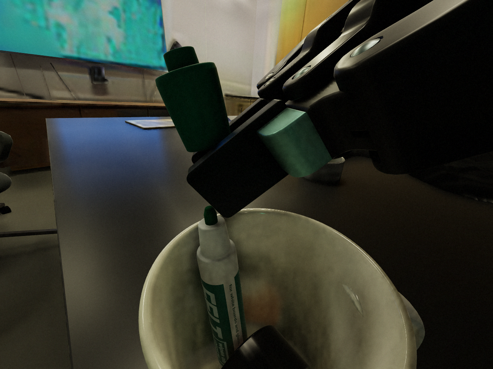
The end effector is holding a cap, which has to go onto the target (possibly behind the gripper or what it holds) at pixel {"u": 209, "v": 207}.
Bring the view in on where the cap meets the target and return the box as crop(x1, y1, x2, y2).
crop(120, 0, 360, 240)
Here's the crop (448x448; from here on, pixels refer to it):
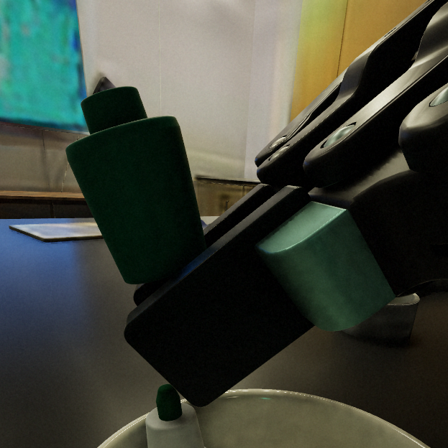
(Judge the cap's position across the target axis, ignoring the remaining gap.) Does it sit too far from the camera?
Yes.
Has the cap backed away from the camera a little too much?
Yes
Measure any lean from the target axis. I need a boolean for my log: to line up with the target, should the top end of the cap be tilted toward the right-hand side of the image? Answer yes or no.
yes
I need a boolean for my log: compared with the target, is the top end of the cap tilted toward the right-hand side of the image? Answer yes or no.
no
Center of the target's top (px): (166, 386)
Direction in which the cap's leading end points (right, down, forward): [0.27, 0.86, 0.44]
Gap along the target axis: 25.2 mm
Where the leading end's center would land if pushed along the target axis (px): (168, 382)
